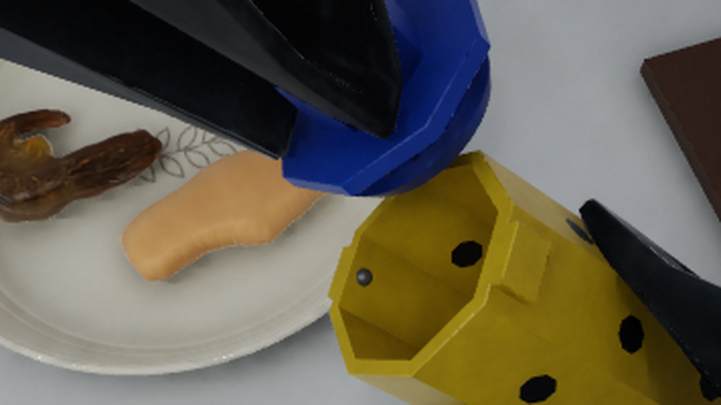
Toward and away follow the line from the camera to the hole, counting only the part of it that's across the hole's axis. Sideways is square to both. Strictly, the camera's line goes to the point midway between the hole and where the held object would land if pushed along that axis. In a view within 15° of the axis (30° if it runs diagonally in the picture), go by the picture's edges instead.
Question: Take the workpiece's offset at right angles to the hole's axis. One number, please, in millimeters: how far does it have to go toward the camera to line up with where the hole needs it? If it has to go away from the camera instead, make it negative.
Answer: +14.4 mm
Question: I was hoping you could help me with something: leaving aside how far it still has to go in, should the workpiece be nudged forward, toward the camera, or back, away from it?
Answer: forward
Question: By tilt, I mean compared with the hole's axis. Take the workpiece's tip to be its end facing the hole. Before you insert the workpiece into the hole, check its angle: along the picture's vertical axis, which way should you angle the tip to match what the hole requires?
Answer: Up
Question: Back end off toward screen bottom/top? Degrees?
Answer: Toward screen top, 8°
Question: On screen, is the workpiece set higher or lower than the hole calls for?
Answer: higher
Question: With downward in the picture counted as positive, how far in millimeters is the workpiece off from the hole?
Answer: -23.3 mm
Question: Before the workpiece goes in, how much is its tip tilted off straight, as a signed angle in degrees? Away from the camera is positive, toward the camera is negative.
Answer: +4°
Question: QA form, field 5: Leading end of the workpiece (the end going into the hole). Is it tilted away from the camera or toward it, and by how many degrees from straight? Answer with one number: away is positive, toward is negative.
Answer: 4°
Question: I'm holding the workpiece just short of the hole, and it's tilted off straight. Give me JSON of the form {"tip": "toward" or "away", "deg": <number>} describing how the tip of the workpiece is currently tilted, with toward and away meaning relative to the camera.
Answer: {"tip": "away", "deg": 4}
